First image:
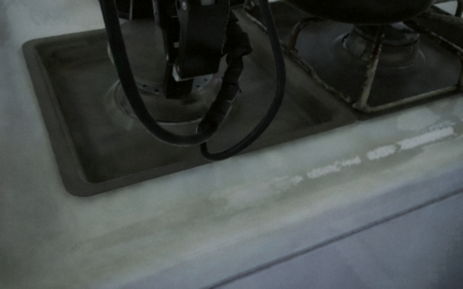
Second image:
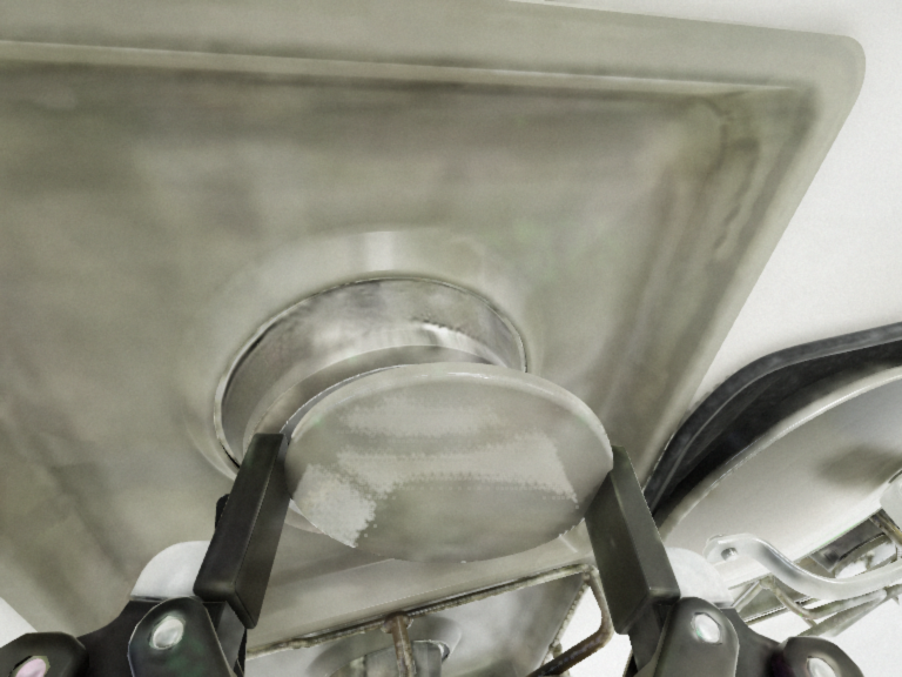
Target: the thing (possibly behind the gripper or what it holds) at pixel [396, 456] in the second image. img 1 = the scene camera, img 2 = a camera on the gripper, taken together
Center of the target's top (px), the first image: [172, 72]
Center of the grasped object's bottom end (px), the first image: [158, 52]
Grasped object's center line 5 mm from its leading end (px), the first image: [159, 47]
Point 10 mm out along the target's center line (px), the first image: [172, 61]
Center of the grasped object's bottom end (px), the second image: [449, 475]
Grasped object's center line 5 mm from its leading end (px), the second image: [449, 492]
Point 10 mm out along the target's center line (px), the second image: [403, 485]
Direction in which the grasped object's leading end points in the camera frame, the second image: [-0.02, -0.65, 0.76]
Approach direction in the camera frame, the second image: [-0.28, -0.60, 0.75]
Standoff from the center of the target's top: 15 mm
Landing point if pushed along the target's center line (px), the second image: [434, 432]
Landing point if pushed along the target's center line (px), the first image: [159, 67]
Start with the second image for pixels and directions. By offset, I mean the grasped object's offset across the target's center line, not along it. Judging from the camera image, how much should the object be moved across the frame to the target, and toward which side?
12 mm toward the left
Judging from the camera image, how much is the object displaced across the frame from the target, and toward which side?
12 mm toward the right
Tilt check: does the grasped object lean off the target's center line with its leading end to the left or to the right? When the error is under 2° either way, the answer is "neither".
Right
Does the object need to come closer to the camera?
No.
